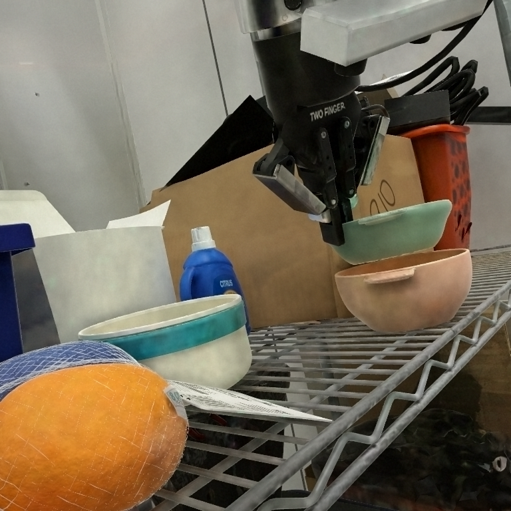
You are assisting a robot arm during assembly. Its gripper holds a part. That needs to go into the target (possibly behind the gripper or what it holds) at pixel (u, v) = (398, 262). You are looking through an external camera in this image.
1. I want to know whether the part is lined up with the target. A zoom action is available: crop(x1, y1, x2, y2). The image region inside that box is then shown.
crop(251, 140, 511, 400)
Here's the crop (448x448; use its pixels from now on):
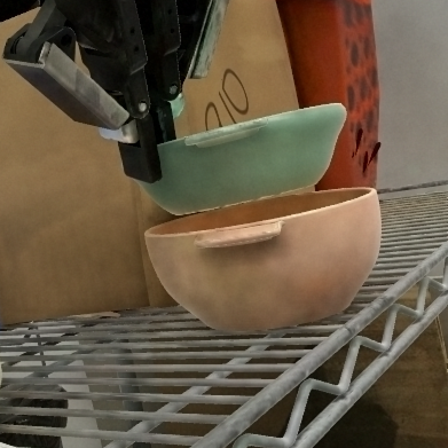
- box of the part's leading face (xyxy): [172, 183, 320, 216]
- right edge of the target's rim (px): [369, 189]
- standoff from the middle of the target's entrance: 6 mm
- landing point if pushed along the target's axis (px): [246, 210]
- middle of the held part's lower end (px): [244, 199]
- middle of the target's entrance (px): [254, 211]

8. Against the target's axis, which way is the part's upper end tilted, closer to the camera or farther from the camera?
farther
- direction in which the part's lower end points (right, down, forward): [0.23, 0.97, -0.03]

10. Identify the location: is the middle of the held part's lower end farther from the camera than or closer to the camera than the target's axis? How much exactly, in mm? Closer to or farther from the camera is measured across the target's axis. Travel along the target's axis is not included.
Unclear from this view: probably between 9 mm closer and 19 mm farther. I'd look again from closer, or from another side.
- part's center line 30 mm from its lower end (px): [231, 146]
